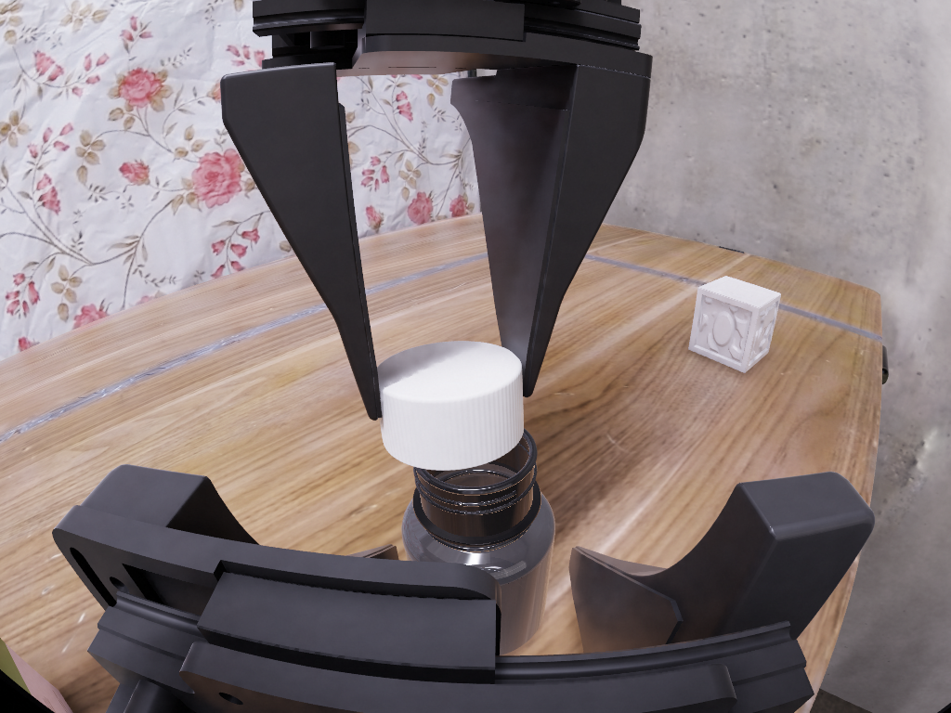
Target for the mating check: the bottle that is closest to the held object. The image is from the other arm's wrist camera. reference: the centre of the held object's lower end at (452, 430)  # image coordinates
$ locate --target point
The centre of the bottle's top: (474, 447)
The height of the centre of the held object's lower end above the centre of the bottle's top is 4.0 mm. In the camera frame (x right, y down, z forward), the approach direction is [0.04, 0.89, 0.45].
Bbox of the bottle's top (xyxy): [412, 412, 536, 490]
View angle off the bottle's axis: 52 degrees
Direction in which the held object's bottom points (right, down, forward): [0.06, 0.93, 0.36]
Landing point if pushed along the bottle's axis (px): (453, 442)
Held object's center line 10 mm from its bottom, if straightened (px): (450, 398)

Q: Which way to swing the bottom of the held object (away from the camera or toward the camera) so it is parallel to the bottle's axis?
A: Away

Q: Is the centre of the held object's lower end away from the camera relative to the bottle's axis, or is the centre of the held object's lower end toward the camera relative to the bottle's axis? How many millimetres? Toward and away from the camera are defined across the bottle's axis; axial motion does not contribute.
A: 3.0 mm away

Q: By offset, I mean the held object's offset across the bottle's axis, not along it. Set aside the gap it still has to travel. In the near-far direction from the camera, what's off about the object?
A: It's too far from the camera.

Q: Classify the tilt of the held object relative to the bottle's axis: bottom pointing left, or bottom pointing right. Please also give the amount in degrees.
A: 1 degree right

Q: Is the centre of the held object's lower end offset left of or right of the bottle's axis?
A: Left

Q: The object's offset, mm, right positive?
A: -5.4 mm
